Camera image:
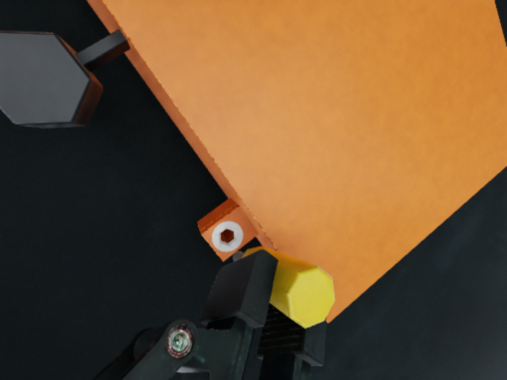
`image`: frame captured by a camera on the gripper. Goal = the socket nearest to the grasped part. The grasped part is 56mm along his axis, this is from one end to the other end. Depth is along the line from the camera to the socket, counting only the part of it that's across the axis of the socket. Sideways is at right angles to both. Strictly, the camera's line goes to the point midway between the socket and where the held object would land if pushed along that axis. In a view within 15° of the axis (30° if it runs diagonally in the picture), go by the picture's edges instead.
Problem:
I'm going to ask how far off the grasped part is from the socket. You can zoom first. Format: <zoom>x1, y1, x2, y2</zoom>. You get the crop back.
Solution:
<zoom>190, 190, 290, 290</zoom>
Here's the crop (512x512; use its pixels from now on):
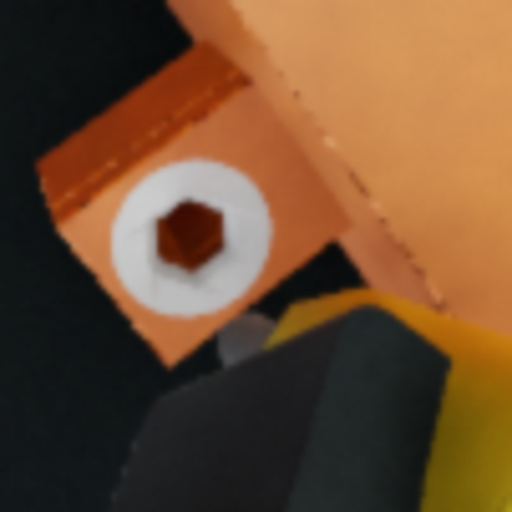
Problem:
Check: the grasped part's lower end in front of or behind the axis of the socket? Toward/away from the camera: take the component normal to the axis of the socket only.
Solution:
Behind
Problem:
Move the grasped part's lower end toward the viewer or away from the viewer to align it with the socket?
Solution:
Toward
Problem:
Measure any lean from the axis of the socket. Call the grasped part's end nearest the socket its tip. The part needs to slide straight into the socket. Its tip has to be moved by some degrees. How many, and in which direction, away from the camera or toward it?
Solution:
6 degrees, toward the camera.
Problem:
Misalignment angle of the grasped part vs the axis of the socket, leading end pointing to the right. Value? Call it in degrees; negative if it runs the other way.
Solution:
-12
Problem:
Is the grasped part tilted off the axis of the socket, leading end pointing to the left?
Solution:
Yes
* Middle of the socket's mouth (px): (192,239)
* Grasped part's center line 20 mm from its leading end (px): (325,385)
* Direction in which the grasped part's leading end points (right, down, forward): [-0.40, 0.04, 0.91]
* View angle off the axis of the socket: 22°
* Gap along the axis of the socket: 11.1 mm
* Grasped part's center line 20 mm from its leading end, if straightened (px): (293,443)
